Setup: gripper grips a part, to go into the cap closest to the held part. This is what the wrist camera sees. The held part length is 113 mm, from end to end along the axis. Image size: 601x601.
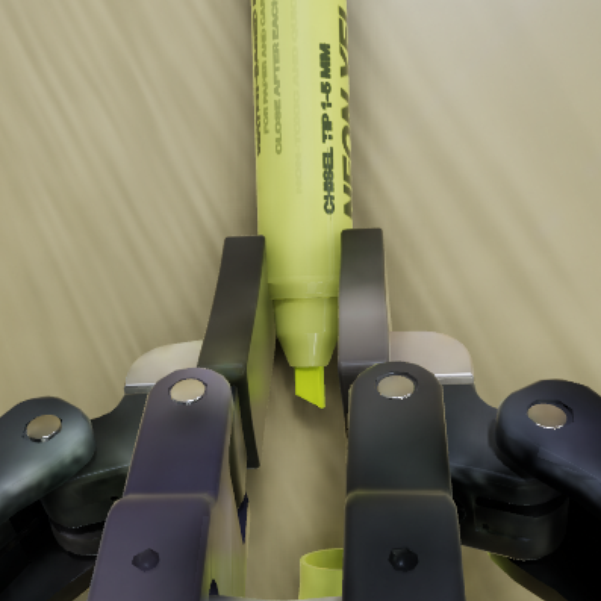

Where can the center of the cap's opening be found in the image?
[341, 558]

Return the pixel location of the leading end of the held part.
[315, 407]

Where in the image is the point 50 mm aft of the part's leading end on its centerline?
[307, 127]

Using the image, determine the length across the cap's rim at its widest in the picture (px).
74 px

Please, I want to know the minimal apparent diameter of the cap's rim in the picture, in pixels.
20 px

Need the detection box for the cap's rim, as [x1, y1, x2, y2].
[304, 549, 378, 568]

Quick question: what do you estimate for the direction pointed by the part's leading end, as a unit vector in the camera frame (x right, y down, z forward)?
[0.03, 1.00, 0.02]

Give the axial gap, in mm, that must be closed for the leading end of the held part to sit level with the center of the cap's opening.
27 mm

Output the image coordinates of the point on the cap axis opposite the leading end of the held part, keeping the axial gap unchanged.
[334, 408]

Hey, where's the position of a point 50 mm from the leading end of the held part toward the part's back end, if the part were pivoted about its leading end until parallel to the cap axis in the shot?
[302, 128]

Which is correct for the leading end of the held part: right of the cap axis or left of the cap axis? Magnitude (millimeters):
left, 3 mm

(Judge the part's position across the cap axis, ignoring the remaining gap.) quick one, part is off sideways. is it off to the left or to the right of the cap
to the left

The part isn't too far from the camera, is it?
Yes, it is.

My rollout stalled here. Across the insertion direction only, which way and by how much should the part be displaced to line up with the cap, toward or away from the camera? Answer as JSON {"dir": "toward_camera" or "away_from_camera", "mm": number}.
{"dir": "toward_camera", "mm": 2}

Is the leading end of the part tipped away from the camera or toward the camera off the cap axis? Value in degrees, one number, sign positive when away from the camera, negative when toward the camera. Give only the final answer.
0
